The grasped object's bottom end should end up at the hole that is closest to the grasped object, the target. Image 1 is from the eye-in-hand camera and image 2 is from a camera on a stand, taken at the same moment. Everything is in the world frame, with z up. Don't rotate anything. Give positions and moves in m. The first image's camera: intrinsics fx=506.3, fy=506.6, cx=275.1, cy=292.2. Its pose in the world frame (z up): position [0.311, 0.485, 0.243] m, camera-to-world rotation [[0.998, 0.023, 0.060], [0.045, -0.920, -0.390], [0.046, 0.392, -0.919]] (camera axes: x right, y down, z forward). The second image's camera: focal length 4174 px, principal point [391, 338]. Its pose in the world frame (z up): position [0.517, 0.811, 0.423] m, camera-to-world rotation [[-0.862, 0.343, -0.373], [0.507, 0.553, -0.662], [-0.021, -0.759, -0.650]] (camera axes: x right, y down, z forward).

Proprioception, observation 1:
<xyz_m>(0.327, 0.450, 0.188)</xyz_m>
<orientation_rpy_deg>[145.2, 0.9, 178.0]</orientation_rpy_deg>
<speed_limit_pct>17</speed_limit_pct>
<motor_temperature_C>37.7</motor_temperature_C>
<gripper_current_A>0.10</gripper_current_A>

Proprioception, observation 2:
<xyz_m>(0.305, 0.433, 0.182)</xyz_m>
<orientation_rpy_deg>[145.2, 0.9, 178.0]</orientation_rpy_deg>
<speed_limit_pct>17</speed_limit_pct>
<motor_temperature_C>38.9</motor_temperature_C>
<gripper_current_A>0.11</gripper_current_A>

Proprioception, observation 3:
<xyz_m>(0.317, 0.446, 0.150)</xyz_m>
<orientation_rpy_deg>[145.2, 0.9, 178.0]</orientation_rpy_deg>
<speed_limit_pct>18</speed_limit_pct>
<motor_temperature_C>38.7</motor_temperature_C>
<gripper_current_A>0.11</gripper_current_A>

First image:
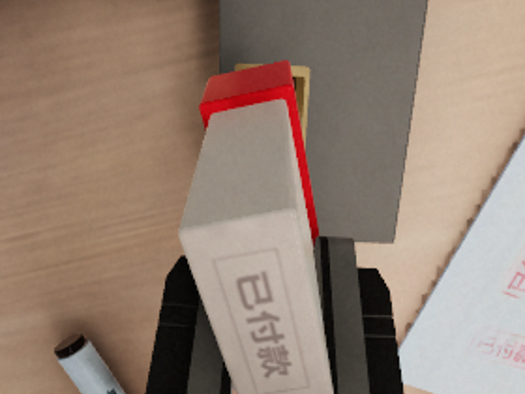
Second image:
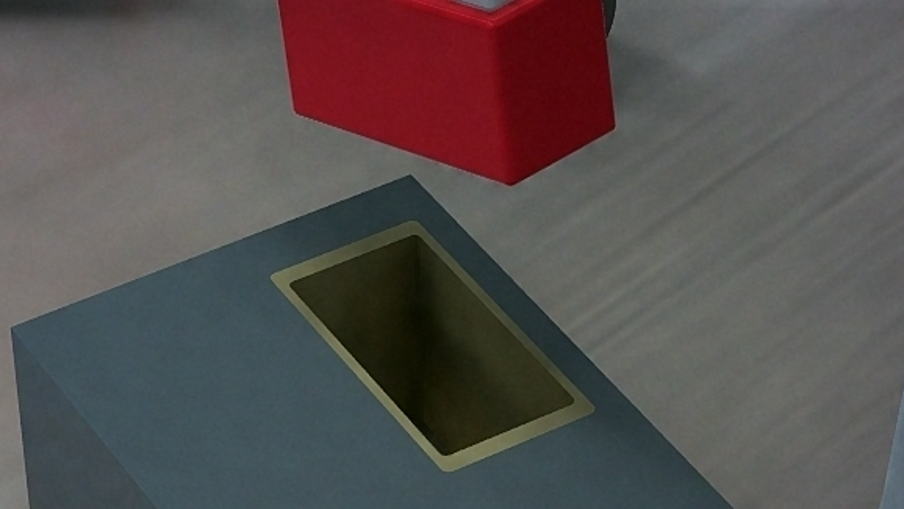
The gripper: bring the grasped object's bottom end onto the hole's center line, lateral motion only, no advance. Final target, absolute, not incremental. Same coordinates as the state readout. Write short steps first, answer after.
Now at (0.317, 0.446, 0.150)
Move by (0.002, -0.003, 0.000)
x: 0.317 + 0.002 = 0.319
y: 0.446 - 0.003 = 0.443
z: 0.150 + 0.000 = 0.150
=> (0.319, 0.443, 0.150)
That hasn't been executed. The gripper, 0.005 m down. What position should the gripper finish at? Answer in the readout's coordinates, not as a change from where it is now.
(0.317, 0.446, 0.145)
